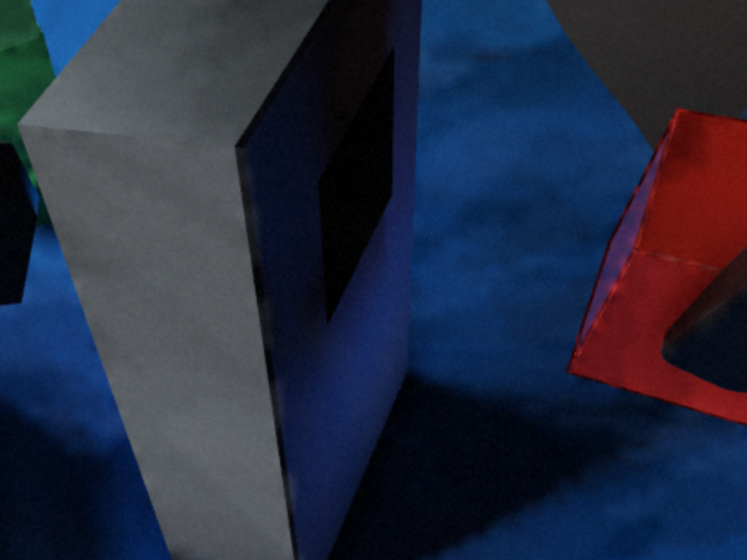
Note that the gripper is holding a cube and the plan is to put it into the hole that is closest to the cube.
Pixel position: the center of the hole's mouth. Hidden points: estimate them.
x=359, y=189
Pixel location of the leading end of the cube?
x=619, y=244
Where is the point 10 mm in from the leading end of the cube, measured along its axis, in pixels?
x=699, y=263
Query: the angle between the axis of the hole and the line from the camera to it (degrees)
76°
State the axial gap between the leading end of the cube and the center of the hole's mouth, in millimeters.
33 mm
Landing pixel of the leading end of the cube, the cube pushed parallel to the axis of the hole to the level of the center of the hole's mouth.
x=389, y=213
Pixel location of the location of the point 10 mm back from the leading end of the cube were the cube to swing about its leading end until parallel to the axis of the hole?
x=703, y=255
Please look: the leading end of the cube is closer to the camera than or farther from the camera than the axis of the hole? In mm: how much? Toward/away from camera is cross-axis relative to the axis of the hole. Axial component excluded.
Farther, 22 mm
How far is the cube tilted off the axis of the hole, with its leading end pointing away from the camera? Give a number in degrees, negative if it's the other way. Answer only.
-5
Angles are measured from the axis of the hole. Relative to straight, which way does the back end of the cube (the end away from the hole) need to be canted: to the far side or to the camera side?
Camera side
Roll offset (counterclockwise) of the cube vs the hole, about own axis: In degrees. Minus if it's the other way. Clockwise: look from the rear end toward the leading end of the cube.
+1
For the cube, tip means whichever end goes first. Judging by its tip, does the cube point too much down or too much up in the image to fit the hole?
up
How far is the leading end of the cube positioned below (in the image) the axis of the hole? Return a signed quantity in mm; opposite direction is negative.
+3
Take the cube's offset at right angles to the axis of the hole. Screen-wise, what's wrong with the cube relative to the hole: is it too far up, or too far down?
It's too far down on the screen.
